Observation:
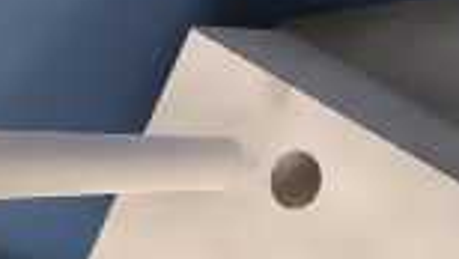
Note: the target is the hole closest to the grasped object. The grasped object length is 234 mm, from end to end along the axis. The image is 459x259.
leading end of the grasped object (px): [253, 162]
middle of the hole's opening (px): [295, 180]
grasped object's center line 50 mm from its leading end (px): [53, 162]
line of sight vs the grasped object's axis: 22°
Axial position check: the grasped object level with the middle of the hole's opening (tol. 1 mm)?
no
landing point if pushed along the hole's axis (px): [279, 160]
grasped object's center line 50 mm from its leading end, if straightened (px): [5, 182]
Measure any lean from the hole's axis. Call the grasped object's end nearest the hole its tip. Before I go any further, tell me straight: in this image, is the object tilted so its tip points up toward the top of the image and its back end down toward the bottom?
No
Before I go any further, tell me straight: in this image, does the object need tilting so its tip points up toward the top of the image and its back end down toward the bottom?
Yes
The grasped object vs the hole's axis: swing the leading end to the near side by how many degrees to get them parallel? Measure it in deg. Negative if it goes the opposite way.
6
